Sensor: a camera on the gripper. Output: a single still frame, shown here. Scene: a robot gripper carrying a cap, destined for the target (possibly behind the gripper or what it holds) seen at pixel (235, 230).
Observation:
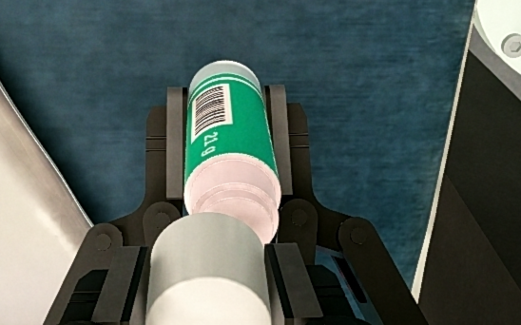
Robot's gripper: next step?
Swing the cap's tail end 2 degrees away from the camera, pivoting on its leading end. Move the cap 0.68 cm right. Then push it straight on.
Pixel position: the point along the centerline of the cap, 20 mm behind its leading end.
(208, 318)
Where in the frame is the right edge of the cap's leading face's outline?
(265, 258)
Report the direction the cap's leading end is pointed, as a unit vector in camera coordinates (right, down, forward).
[-0.01, -0.37, 0.93]
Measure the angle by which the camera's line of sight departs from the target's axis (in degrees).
34 degrees
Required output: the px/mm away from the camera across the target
3.4
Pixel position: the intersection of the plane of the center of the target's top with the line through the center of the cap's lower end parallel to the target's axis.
(207, 229)
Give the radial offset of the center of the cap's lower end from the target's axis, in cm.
0.68 cm
